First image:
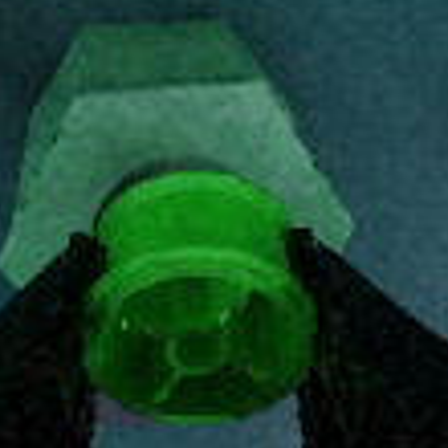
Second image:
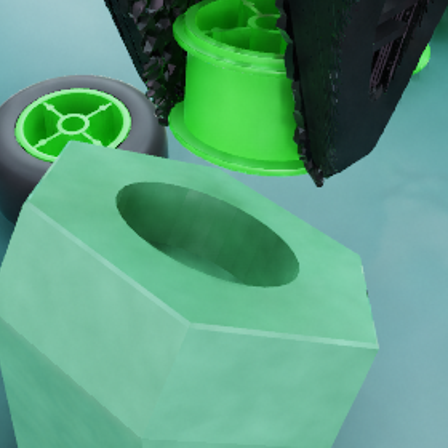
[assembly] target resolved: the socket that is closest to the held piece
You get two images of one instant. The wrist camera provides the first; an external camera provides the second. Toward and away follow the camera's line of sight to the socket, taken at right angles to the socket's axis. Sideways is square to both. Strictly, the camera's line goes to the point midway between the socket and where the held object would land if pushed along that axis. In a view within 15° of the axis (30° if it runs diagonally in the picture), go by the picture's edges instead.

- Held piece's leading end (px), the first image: (195, 253)
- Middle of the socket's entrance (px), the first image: (181, 243)
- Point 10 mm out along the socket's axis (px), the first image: (187, 261)
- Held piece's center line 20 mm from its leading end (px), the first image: (197, 343)
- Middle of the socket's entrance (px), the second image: (207, 230)
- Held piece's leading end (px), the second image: (262, 133)
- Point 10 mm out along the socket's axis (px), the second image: (227, 182)
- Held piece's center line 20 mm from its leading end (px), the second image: (272, 32)
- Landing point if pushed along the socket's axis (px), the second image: (223, 227)
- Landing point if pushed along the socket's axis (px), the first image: (181, 219)

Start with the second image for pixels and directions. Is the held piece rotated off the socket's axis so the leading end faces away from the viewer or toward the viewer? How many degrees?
Away, 13 deg

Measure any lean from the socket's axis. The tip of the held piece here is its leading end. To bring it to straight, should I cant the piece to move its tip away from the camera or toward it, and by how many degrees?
Tip toward the camera, 13°

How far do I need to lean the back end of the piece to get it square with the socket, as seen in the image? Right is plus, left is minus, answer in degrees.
15°

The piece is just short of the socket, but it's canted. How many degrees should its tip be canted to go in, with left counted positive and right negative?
+15°

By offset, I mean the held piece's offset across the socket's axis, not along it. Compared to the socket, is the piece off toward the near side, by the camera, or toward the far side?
Toward the far side, 4 mm.

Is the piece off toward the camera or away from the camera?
away from the camera

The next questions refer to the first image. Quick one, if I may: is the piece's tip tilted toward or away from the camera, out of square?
Toward

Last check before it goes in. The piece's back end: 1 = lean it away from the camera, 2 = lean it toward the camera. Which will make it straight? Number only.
2
